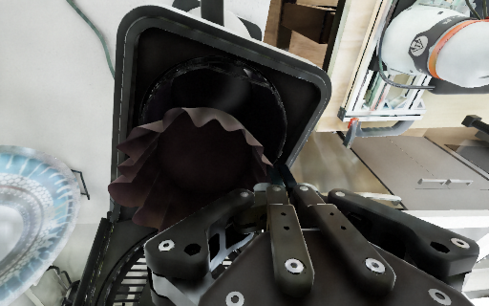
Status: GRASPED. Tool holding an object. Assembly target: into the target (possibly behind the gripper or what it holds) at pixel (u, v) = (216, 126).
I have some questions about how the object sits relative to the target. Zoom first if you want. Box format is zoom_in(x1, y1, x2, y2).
zoom_in(70, 0, 330, 260)
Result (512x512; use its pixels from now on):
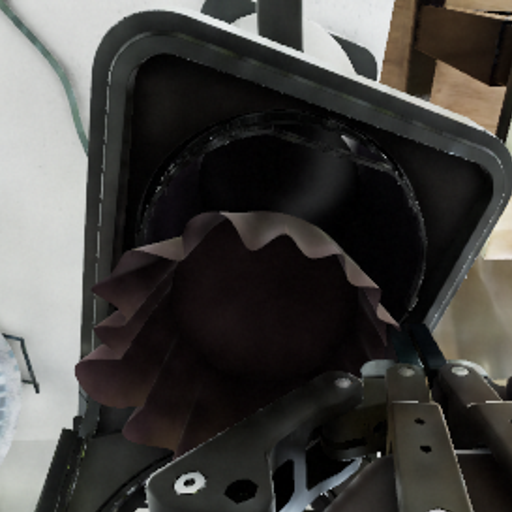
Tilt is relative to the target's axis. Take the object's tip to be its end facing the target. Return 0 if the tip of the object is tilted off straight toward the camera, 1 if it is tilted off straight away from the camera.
1
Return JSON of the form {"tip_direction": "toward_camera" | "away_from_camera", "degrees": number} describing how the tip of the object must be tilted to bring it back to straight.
{"tip_direction": "toward_camera", "degrees": 13}
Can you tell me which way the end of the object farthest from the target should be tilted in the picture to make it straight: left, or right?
Right
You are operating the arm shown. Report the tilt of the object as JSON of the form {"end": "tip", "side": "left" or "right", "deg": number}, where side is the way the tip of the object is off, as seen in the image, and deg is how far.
{"end": "tip", "side": "right", "deg": 2}
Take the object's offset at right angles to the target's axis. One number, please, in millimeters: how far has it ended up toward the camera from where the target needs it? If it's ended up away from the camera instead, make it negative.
-17.0 mm
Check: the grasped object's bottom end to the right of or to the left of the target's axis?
Left
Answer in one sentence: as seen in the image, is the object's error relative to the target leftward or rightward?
Its error is leftward.
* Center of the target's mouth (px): (288, 248)
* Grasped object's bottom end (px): (267, 303)
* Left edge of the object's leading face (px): (171, 306)
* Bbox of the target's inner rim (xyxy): [149, 110, 416, 346]
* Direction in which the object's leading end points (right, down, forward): [-0.11, -0.41, 0.91]
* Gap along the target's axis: 23.2 mm
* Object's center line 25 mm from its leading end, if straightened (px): (267, 336)
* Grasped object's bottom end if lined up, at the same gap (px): (291, 273)
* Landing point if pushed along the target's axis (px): (266, 277)
